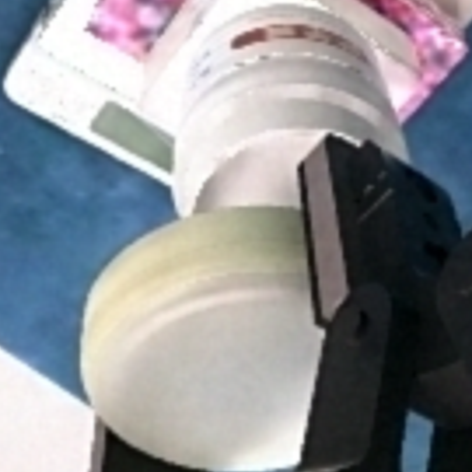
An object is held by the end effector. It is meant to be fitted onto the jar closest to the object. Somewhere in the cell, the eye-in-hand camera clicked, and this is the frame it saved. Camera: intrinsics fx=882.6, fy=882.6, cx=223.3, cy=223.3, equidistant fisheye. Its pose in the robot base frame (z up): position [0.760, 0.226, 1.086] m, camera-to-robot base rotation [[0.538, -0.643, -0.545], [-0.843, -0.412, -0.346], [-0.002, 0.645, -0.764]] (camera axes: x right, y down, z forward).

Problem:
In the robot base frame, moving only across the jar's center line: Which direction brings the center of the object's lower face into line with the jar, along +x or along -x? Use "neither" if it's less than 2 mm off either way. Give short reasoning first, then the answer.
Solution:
Move right ≈ 9.8 mm, along [0.60, -0.80, 0.00]
Move to the far side ≈ 2.6 mm, along [-0.80, -0.60, 0.00]
x: 9.8 × 0.6 + 2.6 × -0.8 = 3.8 mm
Answer: +x

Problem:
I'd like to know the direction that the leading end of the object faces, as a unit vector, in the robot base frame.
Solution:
[0.00, 0.07, -1.00]

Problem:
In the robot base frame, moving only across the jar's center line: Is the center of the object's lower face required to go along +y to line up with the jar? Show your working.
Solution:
Move right ≈ 9.8 mm, along [0.60, -0.80, 0.00]
Move to the far side ≈ 2.6 mm, along [-0.80, -0.60, 0.00]
y: 9.8 × -0.8 + 2.6 × -0.6 = -9.4 mm
Answer: No

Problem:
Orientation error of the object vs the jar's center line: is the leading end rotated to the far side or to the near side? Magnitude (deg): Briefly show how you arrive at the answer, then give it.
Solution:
Leading end at (247, 326)
10 mm back along its center line: (252, 373)
If it were straight, that would be at (248, 372)
The difference has a component of 1.8 px to the far side
At about 4.0 px/mm, that's 1.8 / 4.0 = 0.4 mm
Its tail end leans asin(0.4 / 10) = 2° that way, so its leading end points to the near side
Answer: Near side, 2 degrees

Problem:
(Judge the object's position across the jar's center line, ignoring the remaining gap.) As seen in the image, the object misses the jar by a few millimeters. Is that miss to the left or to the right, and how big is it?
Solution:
To the left, 9.8 mm

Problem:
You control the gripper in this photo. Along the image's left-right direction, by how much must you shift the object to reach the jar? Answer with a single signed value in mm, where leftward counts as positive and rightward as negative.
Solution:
-9.8 mm

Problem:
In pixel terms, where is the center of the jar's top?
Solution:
(295, 221)

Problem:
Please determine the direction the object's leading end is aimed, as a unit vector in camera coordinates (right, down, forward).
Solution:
[-0.06, -0.68, 0.74]

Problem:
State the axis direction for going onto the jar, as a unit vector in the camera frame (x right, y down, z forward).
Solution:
[0.00, -0.65, 0.76]

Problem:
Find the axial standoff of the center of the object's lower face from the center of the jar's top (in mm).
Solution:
29.6 mm

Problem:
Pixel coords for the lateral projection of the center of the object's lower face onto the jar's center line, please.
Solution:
(305, 333)
